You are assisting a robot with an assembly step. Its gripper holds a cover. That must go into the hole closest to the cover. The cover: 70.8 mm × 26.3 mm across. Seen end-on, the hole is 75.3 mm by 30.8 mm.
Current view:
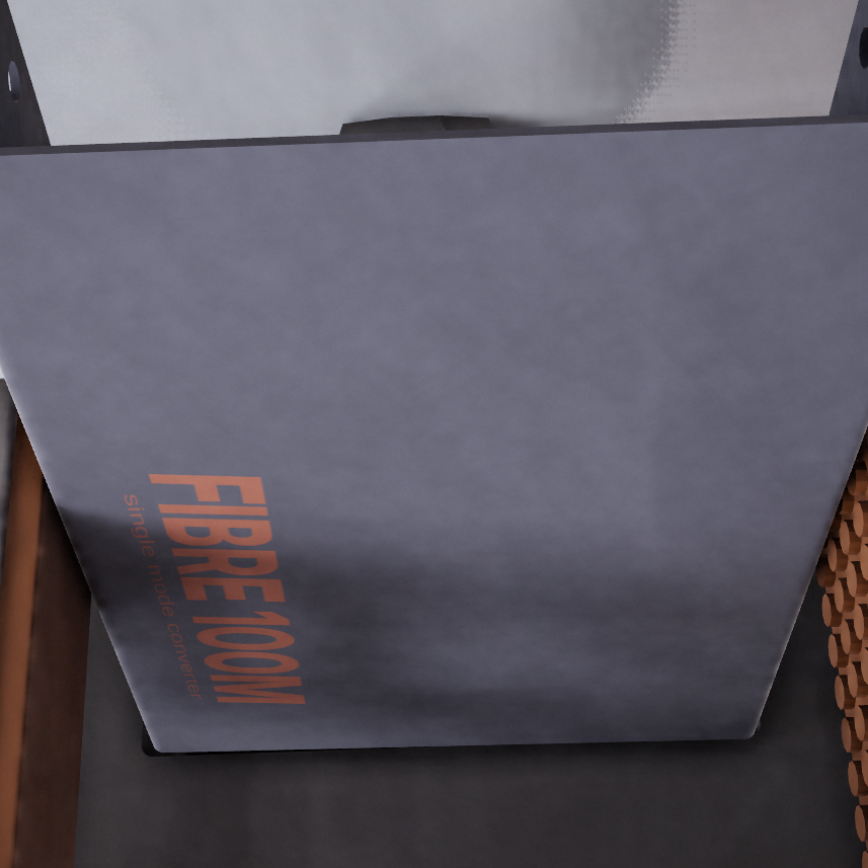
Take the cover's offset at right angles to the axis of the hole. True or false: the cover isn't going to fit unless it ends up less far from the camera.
False
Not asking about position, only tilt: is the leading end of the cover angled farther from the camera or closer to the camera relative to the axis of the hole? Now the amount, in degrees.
Closer, 1 degree
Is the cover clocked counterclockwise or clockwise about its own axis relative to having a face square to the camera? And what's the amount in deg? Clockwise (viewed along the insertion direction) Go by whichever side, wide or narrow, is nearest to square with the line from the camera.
Counterclockwise, 1 degree
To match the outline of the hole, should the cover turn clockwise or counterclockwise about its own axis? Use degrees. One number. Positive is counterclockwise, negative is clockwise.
1
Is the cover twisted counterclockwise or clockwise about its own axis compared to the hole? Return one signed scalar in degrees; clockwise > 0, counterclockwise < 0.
1
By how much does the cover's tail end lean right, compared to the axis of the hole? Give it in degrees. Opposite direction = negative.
-1
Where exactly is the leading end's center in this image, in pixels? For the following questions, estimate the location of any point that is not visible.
(448, 645)
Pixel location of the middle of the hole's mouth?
(444, 631)
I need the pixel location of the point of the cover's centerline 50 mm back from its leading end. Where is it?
(443, 395)
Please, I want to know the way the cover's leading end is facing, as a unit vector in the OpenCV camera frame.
[0.05, 0.61, 0.79]
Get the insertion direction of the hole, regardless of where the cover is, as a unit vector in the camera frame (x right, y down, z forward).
[0.03, 0.59, 0.81]
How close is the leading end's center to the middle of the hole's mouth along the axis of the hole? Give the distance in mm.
5.1 mm
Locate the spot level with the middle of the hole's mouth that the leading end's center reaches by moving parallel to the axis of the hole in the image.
(448, 663)
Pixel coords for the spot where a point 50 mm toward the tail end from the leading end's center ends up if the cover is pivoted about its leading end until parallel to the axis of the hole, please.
(451, 405)
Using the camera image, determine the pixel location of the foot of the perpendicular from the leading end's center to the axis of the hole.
(444, 612)
